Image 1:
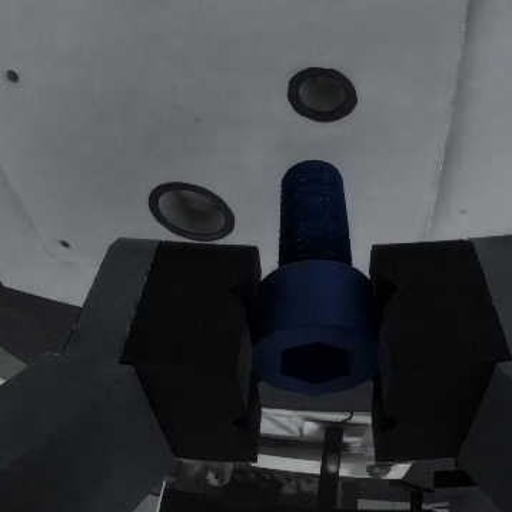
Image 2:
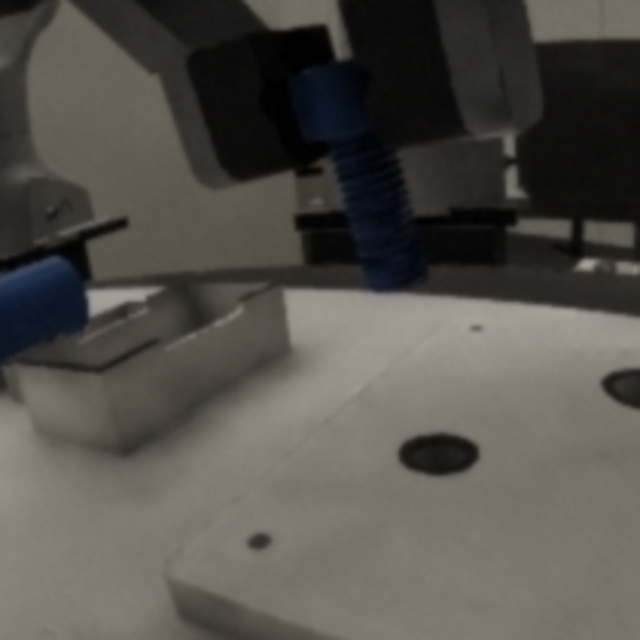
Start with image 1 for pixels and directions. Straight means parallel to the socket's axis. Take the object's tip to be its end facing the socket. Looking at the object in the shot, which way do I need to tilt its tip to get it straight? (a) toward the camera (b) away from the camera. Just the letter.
a
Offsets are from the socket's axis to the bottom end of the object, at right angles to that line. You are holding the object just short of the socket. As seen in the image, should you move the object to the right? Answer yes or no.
No
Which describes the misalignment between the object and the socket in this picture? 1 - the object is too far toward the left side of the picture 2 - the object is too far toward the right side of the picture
2
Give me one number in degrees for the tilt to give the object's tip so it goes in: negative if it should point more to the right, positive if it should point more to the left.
-6°
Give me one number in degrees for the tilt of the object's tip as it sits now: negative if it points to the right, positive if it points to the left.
+6°
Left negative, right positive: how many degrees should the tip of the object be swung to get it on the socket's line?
6°
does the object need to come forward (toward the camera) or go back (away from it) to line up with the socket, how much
back, 7.5 mm
